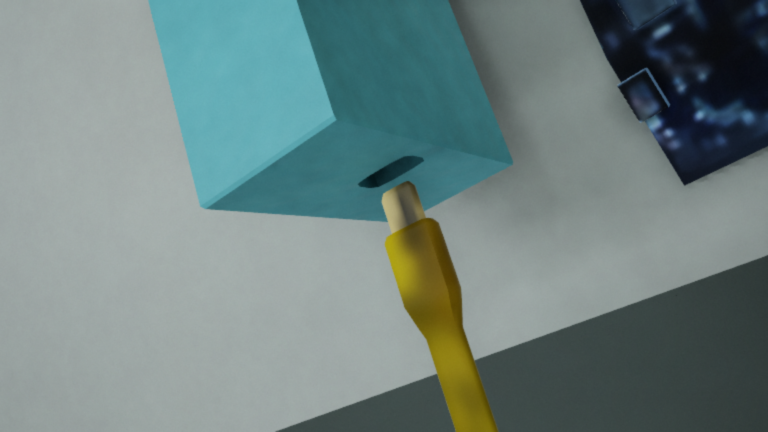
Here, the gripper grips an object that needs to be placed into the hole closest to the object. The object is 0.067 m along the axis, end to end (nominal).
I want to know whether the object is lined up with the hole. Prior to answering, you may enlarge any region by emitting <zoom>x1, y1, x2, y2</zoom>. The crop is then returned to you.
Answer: <zoom>160, 60, 500, 400</zoom>
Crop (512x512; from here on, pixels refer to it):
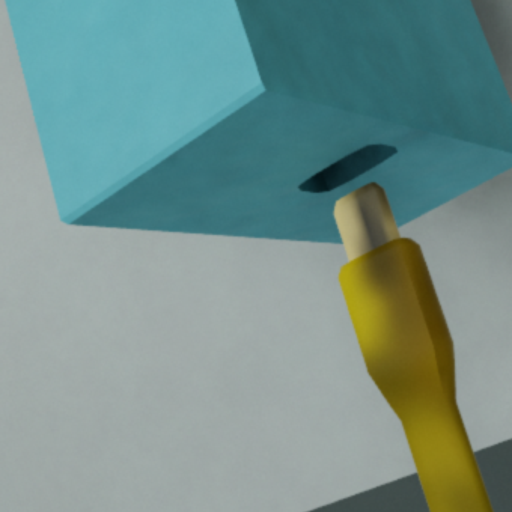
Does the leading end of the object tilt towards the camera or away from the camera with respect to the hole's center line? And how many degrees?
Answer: 0°
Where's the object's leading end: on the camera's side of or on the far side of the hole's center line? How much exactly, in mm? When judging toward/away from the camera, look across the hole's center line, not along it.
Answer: Camera's side, 4.8 mm
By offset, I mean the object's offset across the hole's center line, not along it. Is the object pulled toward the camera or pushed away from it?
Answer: pulled
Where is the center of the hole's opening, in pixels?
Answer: (347, 169)
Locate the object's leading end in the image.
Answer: (355, 193)
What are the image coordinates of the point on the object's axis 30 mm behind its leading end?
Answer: (447, 470)
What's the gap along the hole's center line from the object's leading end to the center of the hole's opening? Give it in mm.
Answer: 4.5 mm
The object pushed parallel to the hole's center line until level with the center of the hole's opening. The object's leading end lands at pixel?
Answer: (342, 155)
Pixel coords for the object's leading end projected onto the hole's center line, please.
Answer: (359, 205)
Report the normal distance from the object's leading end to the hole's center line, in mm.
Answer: 4.8 mm
